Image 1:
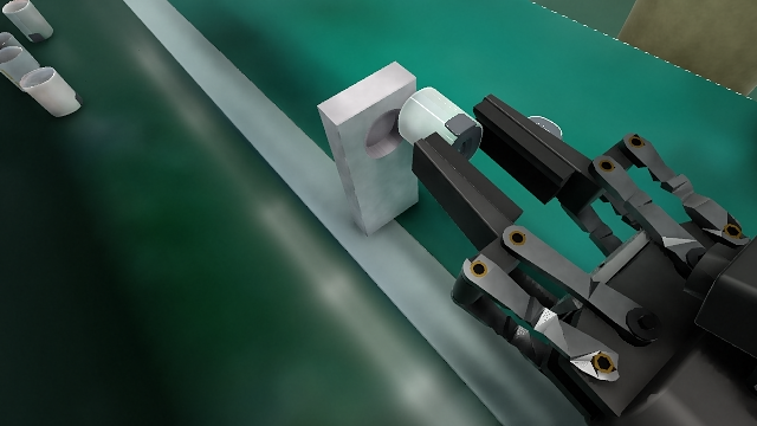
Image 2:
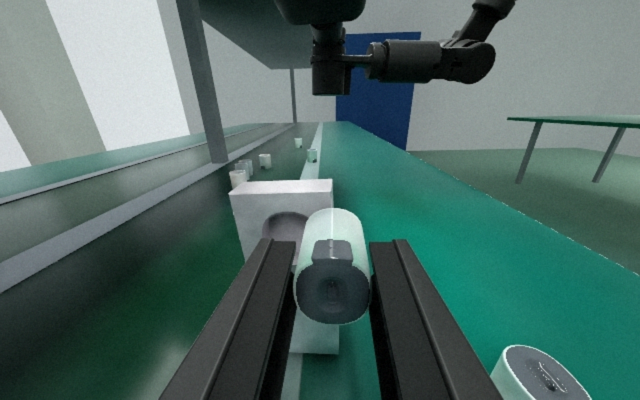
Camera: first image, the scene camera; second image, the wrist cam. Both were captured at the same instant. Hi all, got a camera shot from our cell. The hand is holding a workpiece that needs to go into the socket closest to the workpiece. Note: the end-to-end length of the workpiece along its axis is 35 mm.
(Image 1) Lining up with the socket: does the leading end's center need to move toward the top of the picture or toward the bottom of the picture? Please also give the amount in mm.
down, 19 mm

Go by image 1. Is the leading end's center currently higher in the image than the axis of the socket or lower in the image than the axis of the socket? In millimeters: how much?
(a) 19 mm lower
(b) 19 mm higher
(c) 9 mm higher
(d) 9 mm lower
b

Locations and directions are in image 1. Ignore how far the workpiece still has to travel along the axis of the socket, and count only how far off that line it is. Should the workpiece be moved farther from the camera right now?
No

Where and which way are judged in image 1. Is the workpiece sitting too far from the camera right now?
Yes

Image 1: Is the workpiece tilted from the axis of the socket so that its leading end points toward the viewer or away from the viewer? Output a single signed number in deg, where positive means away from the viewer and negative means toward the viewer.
0
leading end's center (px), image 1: (417, 113)
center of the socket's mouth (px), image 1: (386, 134)
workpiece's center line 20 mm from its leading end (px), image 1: (443, 133)
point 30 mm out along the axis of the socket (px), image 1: (423, 168)
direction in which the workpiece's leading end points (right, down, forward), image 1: [-0.60, -0.65, 0.47]
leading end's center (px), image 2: (333, 236)
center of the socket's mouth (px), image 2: (290, 239)
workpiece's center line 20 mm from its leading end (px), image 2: (332, 264)
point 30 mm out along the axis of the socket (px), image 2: (273, 286)
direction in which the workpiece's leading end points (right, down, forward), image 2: [0.07, -0.39, 0.92]
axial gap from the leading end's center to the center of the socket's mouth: 0 mm
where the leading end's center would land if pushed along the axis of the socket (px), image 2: (333, 236)
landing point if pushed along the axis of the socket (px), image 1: (417, 112)
